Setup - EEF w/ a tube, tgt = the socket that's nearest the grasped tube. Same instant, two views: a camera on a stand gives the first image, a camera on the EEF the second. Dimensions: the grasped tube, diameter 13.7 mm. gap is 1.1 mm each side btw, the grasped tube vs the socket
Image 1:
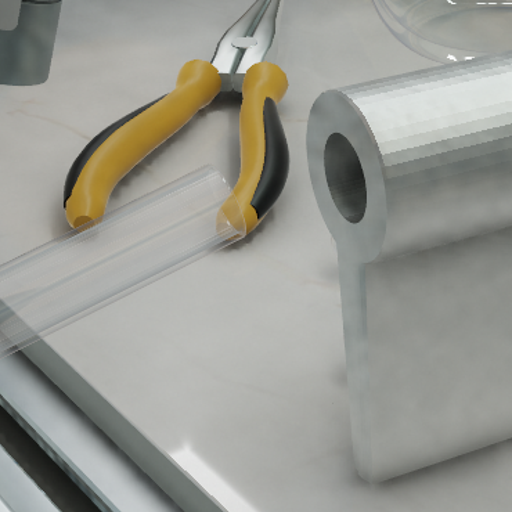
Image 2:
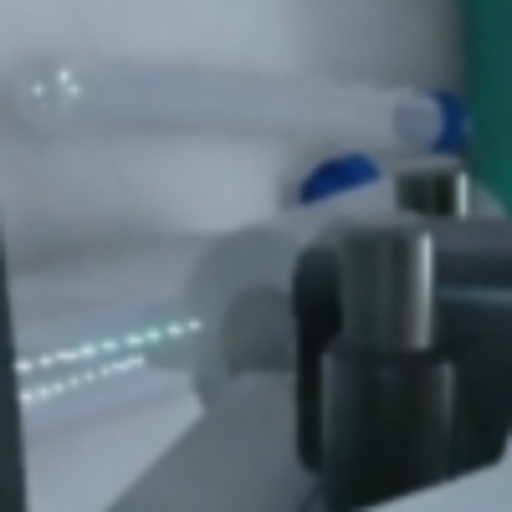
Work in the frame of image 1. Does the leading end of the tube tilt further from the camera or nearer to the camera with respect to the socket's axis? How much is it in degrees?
5 degrees nearer
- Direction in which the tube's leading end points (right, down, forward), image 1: [0.85, -0.44, 0.30]
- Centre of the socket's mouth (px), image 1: (344, 178)
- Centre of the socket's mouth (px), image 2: (268, 347)
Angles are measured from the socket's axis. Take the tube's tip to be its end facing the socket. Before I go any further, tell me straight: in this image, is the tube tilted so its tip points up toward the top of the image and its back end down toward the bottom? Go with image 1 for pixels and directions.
Yes
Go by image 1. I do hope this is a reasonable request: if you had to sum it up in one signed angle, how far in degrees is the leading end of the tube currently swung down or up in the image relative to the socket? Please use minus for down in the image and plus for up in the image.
+12°
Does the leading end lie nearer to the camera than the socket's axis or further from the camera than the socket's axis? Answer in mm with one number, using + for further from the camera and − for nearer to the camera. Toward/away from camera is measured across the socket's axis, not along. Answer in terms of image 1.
5.2
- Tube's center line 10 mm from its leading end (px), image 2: (104, 359)
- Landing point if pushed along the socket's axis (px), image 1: (331, 174)
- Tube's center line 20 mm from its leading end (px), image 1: (120, 252)
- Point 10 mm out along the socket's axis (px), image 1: (291, 191)
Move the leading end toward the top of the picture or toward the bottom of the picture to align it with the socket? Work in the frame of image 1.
Down
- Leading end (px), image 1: (226, 200)
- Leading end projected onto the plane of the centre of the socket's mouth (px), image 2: (257, 305)
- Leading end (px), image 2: (169, 341)
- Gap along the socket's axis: 19.8 mm
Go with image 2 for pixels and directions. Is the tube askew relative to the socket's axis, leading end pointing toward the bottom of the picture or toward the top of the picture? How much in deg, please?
4 degrees down
